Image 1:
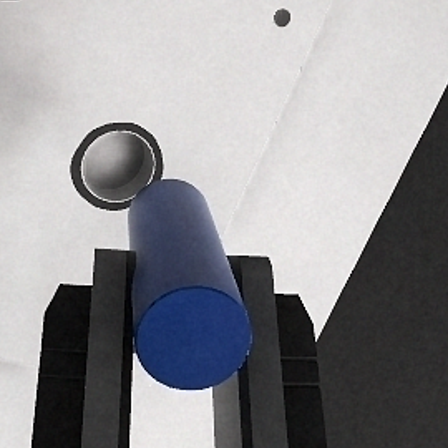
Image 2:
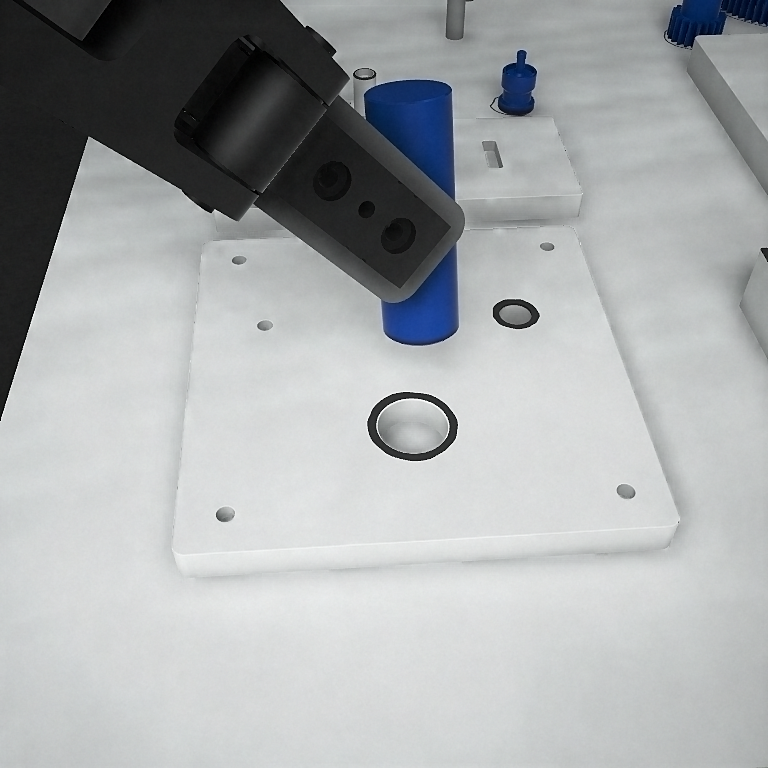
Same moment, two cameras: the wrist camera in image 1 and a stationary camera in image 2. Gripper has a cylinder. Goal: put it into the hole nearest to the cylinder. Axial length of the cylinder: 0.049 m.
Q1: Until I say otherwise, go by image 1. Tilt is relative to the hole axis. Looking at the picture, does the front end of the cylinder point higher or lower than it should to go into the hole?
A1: lower
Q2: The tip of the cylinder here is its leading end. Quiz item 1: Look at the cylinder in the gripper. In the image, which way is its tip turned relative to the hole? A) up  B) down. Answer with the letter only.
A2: B
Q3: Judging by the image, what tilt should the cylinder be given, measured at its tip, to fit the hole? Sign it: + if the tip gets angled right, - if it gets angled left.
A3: -14°
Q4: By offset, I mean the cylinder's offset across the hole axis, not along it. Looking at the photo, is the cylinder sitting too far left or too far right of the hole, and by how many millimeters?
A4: Too far right, 2 mm
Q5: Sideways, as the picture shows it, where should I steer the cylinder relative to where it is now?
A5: Further left
